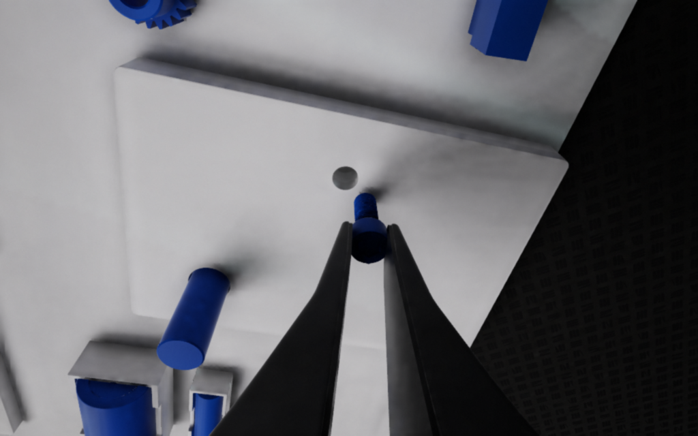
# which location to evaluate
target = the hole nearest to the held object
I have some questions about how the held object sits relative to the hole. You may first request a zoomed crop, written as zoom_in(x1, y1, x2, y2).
zoom_in(320, 140, 440, 260)
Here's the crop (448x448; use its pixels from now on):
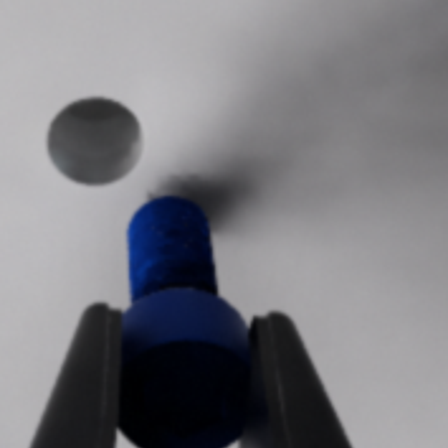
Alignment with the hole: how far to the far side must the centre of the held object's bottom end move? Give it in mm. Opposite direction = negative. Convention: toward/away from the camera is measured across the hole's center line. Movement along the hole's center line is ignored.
-8.9
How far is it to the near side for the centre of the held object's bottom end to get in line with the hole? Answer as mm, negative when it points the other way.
8.9
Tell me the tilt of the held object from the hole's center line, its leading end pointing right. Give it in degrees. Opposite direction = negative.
0.0
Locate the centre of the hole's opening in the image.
[95, 142]
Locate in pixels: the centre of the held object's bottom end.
[168, 229]
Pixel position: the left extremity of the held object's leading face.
[126, 231]
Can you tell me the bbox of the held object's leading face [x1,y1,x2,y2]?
[126, 192, 209, 264]
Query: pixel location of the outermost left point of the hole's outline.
[48, 145]
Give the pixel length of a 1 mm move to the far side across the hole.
9.6
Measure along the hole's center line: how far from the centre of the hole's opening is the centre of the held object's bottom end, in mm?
1.6 mm
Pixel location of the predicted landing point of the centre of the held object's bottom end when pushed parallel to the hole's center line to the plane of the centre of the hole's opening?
[167, 220]
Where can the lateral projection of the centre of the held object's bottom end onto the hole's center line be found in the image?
[96, 150]
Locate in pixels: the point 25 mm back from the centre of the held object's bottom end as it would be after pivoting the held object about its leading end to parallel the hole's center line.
[182, 380]
